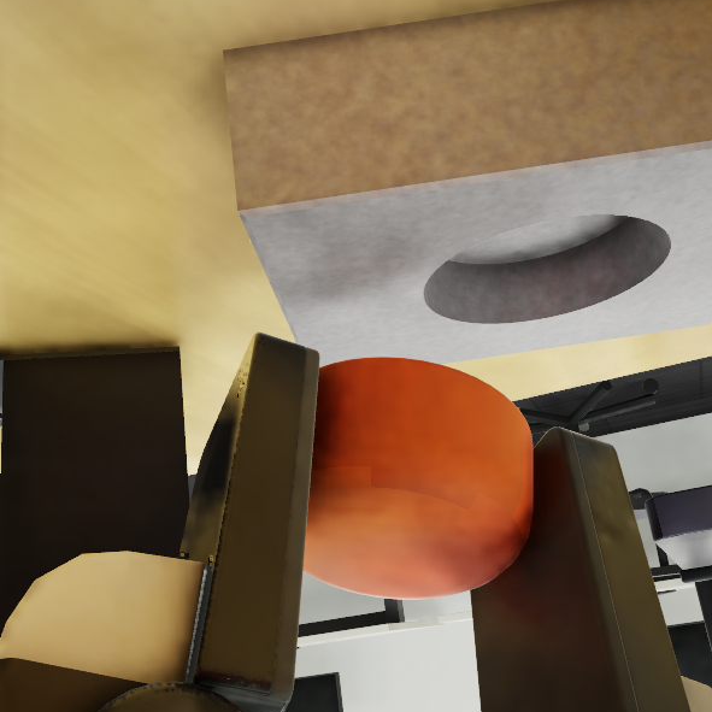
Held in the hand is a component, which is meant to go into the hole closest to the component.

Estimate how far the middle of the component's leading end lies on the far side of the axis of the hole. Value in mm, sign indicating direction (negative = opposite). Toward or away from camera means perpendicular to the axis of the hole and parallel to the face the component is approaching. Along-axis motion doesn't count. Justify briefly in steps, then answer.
Leading end at (400, 435), hole at (544, 276)
Gap along the axis ≈ 18.9 mm
Pushed straight in, it lands at (377, 283)
Its miss has a component of 24.4 px towards the camera
Scale that way ≈ 3.18 px/mm
Offset = 24.4 / 3.18 = 7.7 mm
Final answer: -7.7

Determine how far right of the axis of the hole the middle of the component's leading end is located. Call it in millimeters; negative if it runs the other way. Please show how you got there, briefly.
Leading end at (400, 435), hole at (544, 276)
Gap along the axis ≈ 18.9 mm
Pushed straight in, it lands at (377, 283)
Its miss has a component of 165.6 px left
Scale that way ≈ 8.13 px/mm
Offset = 165.6 / 8.13 = 20.4 mm
Final answer: -20.4

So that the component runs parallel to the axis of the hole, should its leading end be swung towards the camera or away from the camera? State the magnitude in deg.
Towards, 22 deg

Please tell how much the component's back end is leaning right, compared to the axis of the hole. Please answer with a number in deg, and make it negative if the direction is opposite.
-10
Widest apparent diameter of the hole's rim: 254 px
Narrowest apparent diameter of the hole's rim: 94 px
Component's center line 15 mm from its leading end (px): (385, 558)
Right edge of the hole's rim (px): (669, 252)
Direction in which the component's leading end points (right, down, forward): [0.11, -0.77, 0.62]
